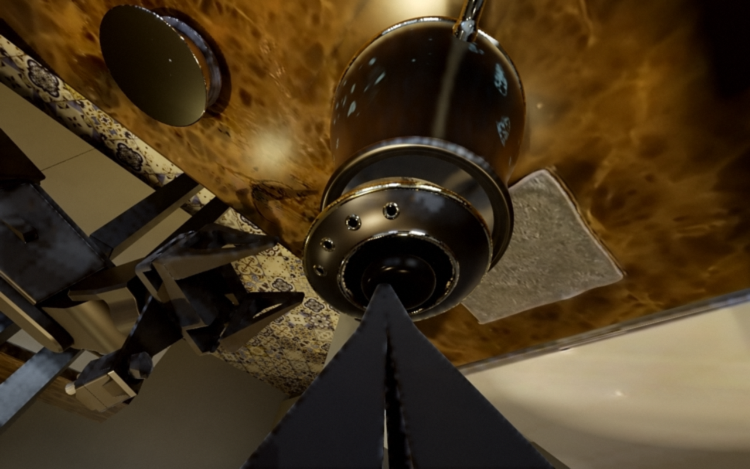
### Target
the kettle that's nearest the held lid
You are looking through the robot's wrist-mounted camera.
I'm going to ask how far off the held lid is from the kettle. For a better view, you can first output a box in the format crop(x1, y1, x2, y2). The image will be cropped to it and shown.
crop(170, 50, 510, 390)
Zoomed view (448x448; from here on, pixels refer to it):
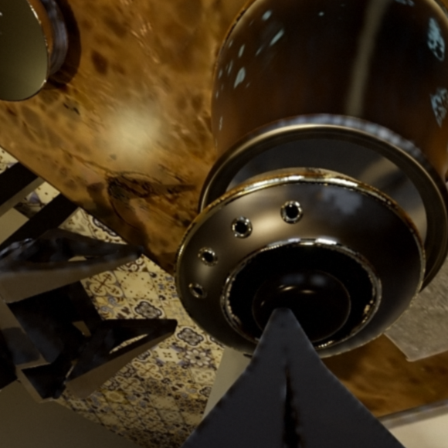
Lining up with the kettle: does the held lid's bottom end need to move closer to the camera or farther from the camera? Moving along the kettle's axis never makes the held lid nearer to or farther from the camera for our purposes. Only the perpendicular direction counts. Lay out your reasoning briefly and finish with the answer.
Leading end at (295, 256), kettle at (317, 243)
Gap along the axis ≈ 7.7 mm
Pushed straight in, it lands at (298, 243)
Its miss has a component of 2.6 px farther from the camera
Scale that way ≈ 2.13 px/mm
Offset = 2.6 / 2.13 = 1.2 mm
Answer: Closer
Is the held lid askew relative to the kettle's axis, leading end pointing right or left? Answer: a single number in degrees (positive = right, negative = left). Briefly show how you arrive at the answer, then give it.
Leading end at (295, 256)
20 mm back along its center line: (300, 298)
If it were straight, that would be at (288, 298)
The difference has a component of 11.6 px right
At about 3.23 px/mm, that's 11.6 / 3.23 = 3.6 mm
Its rear end leans asin(3.6 / 20) = 10° that way, so its leading end points left
Answer: -10
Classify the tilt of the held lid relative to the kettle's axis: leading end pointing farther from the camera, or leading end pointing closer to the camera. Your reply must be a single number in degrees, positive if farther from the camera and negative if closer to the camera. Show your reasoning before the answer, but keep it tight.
Leading end at (295, 256)
20 mm back along its center line: (300, 298)
If it were straight, that would be at (288, 298)
The difference has a component of 1.0 px closer to the camera
At about 2.21 px/mm, that's 1.0 / 2.21 = 0.5 mm
Its rear end leans asin(0.5 / 20) = 1° that way, so its leading end points farther from the camera
Answer: +1
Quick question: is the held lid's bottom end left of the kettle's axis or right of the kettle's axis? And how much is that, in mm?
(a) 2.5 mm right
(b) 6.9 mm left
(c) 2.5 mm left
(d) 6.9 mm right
b
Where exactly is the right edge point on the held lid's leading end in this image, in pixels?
(393, 260)
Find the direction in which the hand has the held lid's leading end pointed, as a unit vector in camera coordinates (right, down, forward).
[-0.01, -0.62, 0.79]
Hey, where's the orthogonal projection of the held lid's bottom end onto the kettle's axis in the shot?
(315, 257)
